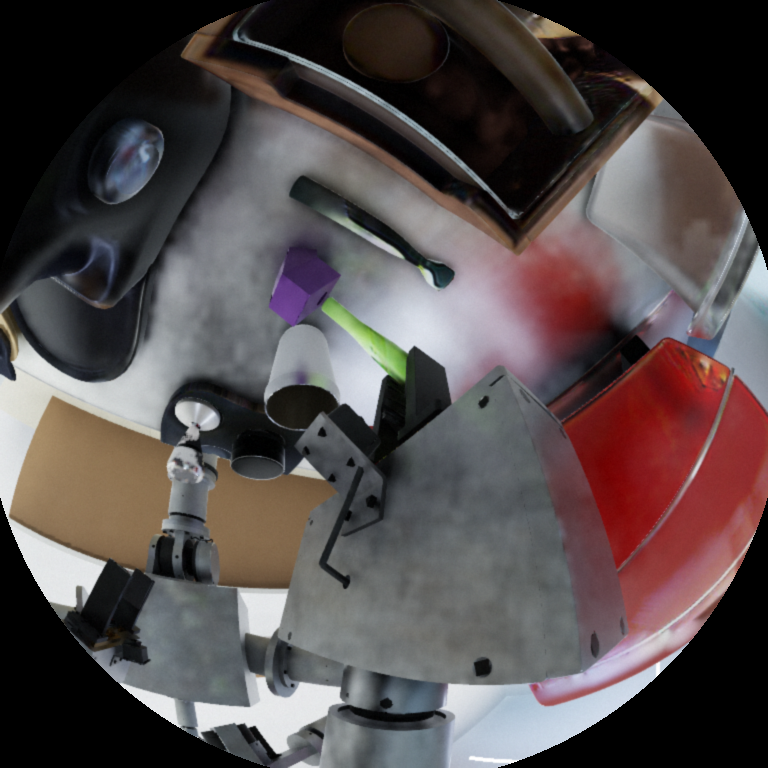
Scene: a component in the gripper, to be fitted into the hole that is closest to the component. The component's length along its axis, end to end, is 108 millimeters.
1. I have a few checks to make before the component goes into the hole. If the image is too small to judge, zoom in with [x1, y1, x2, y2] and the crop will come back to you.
[280, 250, 380, 350]
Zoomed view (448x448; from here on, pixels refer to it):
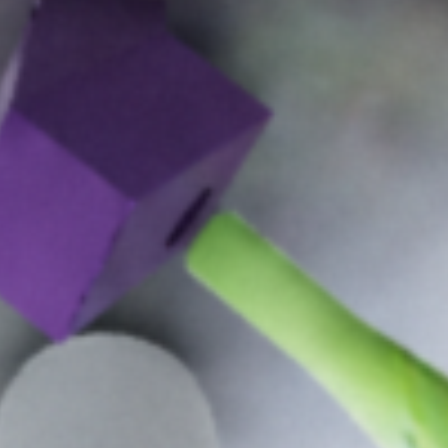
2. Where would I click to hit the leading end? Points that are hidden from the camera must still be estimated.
[200, 232]
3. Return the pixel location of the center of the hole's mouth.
[188, 218]
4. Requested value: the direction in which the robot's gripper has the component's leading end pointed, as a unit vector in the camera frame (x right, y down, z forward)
[-0.76, -0.64, -0.16]
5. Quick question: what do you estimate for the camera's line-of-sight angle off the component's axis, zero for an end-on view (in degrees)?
78.7°
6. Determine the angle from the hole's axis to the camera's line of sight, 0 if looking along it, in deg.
78.1°
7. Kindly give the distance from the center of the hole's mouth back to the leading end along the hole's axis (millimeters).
2.3 mm
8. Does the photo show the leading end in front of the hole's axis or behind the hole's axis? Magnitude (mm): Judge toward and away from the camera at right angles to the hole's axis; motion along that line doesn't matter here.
Unclear from this view: somewhere between 4.0 mm in front and 10.0 mm behind. I'd look again from closer, or from another side.
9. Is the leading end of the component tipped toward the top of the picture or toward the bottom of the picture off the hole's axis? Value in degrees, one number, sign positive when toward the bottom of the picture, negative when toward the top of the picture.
-1.5
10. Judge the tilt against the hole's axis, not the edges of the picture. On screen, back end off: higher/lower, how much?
Lower, 1.5°
